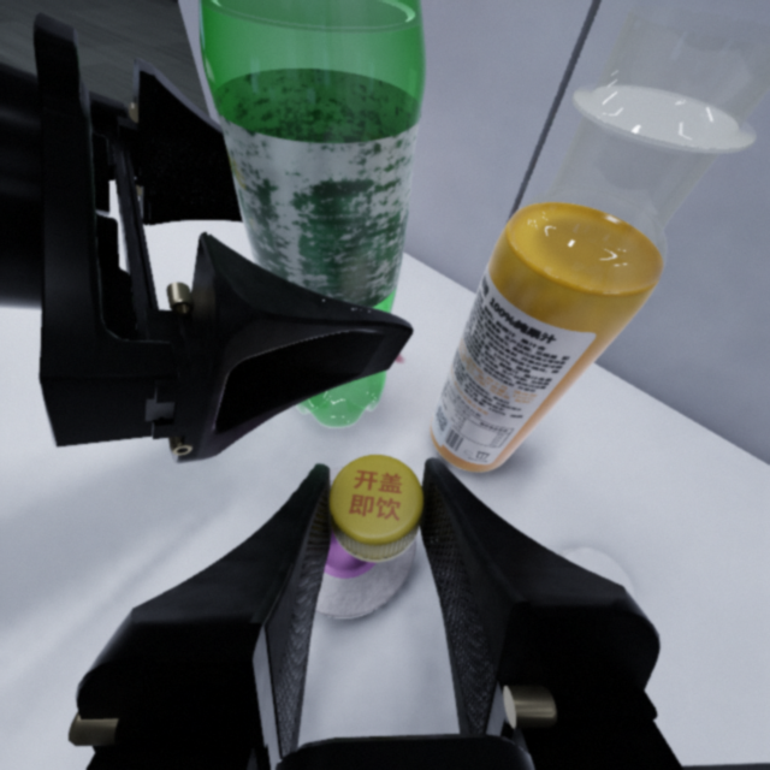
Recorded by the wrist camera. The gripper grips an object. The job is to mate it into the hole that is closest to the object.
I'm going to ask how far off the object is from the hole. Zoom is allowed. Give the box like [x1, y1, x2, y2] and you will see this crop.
[260, 430, 470, 640]
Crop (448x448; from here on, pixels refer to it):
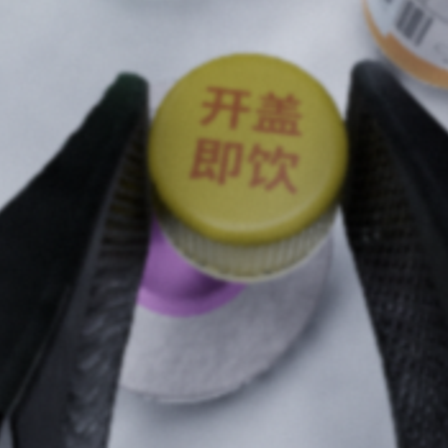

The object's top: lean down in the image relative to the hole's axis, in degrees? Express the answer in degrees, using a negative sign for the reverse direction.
-7

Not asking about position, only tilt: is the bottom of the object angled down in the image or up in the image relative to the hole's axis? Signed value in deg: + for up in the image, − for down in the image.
-7

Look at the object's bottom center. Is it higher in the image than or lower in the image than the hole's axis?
Lower

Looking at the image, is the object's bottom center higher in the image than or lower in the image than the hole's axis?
Lower

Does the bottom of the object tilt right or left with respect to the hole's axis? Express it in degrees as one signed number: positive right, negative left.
2
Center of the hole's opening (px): (186, 220)
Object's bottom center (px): (246, 182)
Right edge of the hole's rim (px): (256, 222)
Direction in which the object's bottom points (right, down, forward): [-0.04, 0.67, 0.74]

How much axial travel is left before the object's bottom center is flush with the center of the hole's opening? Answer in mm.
Unclear from nearly end-on: roughly 47 to 67 mm. A look from the side would help.
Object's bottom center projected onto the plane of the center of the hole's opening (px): (233, 250)
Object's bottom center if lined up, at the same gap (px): (180, 142)
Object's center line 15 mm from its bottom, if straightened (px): (251, 154)
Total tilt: 7 degrees
